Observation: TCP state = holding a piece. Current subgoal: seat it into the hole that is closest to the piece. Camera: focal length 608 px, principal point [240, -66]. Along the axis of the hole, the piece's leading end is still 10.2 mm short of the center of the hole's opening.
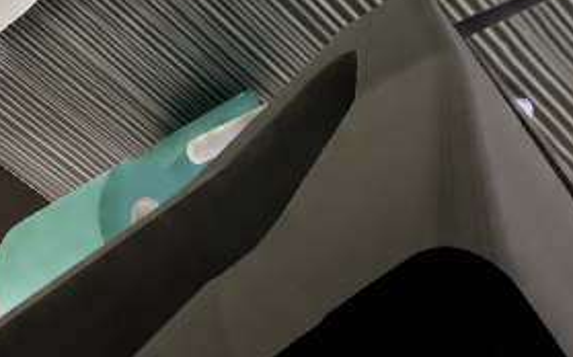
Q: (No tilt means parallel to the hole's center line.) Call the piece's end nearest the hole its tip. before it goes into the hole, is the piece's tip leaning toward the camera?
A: no
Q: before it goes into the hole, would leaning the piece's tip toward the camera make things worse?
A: no
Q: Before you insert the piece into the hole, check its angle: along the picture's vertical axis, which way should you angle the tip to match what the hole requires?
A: Down
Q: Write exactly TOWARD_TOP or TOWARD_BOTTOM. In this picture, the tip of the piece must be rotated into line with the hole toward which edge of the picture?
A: TOWARD_BOTTOM
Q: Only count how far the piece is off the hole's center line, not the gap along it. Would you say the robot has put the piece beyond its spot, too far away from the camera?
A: Yes
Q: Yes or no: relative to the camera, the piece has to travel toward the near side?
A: Yes
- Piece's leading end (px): [195, 151]
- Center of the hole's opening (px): [148, 217]
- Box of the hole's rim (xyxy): [135, 200, 160, 234]
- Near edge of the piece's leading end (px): [186, 155]
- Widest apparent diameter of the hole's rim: 34 px
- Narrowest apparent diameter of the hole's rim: 25 px
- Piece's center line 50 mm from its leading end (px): [419, 48]
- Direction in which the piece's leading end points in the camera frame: [-0.58, 0.48, 0.65]
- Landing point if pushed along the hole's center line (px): [159, 171]
